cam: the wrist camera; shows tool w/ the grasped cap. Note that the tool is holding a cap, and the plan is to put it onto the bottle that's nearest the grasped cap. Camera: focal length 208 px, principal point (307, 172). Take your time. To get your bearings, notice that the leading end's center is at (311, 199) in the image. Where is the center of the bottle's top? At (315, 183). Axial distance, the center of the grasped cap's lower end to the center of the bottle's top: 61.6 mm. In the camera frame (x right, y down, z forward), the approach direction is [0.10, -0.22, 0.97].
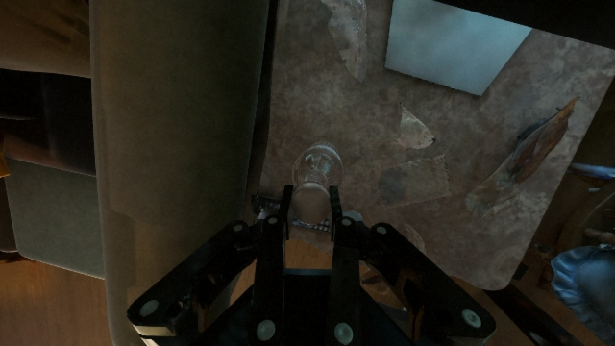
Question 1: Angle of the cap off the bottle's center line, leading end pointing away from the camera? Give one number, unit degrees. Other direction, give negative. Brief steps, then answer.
If it were straight, the cap would be seen about 21° from end-on
It's seen about 20° from end-on
Its tail end leans 21 - 20 = 1° closer to the camera, so its leading end points farther from the camera
Answer: 1

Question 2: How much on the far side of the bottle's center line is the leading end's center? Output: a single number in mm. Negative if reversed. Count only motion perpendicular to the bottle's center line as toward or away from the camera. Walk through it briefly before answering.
Leading end at (311, 199), bottle at (315, 183)
Gap along the axis ≈ 61.6 mm
Pushed straight on, it lands at (316, 179)
Its miss has a component of 4.0 px closer to the camera
Scale that way ≈ 0.92 px/mm
Offset = 4.0 / 0.92 = 4.3 mm
Answer: -4.3

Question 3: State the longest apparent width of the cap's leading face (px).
40 px

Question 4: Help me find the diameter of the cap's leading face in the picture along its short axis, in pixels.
38 px

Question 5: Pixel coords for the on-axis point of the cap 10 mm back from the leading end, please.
(310, 204)

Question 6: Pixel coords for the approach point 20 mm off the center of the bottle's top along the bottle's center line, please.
(314, 188)

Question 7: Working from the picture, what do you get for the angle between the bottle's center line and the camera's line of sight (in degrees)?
16°
